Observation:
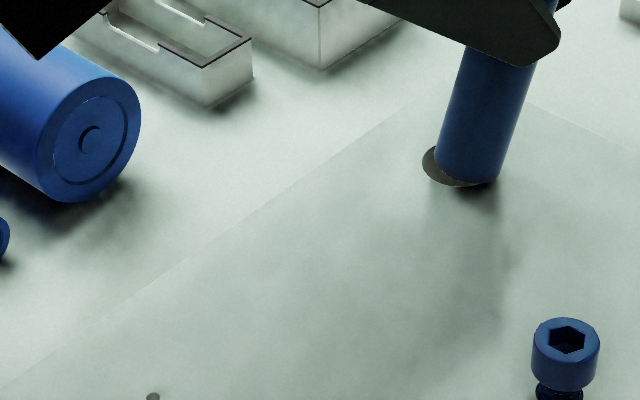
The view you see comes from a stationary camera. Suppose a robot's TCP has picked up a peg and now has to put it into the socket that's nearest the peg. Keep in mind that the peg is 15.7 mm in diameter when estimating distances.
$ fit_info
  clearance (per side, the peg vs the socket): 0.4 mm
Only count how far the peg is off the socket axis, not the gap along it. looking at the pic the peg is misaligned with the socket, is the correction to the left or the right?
to the left
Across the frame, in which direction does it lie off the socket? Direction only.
right
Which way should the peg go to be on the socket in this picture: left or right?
left
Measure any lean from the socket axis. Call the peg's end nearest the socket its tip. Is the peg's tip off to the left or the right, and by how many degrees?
The left, 11°
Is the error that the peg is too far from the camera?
No
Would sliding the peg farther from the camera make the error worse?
No
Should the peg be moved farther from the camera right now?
Yes
